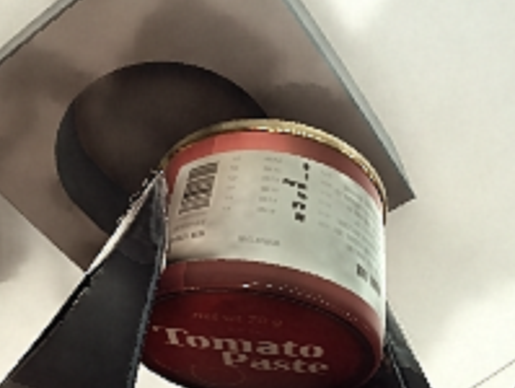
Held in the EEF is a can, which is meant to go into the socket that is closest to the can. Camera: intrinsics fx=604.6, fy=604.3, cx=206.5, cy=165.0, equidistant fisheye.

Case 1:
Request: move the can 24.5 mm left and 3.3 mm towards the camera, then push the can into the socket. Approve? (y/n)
No. Swing the can's tail end 8 deg right and 13 deg towards the camera, pivoting on its leading end. Then make that move, and slide it straight in.

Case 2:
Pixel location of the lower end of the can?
(268, 205)

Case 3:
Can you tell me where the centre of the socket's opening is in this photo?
(166, 166)

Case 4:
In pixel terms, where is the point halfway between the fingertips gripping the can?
(253, 250)

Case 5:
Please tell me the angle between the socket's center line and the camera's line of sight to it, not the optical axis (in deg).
34 deg

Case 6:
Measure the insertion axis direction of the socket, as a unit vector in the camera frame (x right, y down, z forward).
[0.03, -0.55, 0.83]

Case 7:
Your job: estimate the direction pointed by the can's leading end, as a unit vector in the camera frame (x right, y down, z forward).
[0.17, -0.71, 0.68]

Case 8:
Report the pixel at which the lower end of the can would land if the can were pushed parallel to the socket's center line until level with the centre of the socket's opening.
(266, 181)

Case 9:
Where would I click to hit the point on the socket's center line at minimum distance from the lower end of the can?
(162, 190)
